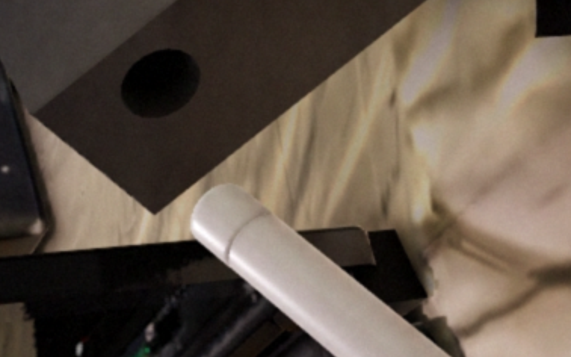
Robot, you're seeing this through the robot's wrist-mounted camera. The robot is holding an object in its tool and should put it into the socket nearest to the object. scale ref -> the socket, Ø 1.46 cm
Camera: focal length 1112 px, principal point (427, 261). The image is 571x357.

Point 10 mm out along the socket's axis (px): (183, 118)
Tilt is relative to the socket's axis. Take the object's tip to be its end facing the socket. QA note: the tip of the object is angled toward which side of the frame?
Left
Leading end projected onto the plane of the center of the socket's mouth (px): (127, 74)
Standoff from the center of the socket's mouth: 35.6 mm
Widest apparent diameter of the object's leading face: 66 px
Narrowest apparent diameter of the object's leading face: 37 px
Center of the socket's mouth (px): (161, 84)
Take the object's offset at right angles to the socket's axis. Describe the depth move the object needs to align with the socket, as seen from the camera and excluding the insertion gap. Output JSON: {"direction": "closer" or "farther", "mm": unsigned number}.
{"direction": "farther", "mm": 5.8}
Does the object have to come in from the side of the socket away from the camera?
No
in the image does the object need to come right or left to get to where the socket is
right
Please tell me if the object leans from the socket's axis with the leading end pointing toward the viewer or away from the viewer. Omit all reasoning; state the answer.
Toward
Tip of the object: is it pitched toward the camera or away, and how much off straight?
Toward, 7°
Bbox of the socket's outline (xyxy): [121, 49, 200, 117]
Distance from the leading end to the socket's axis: 7.0 mm
